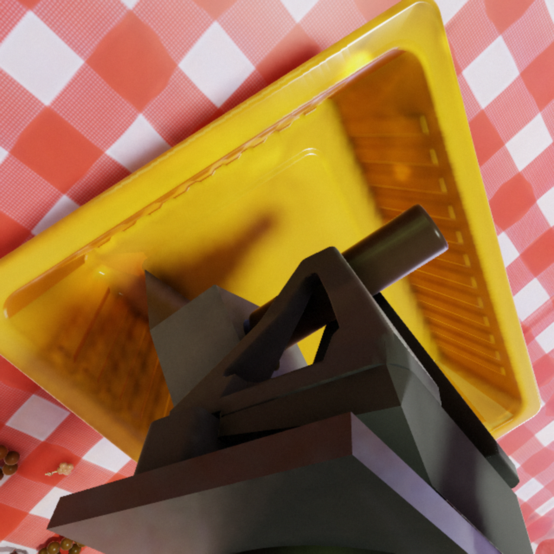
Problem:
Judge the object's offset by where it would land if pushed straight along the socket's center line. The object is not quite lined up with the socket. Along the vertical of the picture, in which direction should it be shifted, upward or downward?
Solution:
Downward
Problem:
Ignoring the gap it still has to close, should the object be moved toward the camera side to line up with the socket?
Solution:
No
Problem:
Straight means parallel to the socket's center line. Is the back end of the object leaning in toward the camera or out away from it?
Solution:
toward
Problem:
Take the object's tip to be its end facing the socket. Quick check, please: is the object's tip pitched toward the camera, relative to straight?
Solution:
No
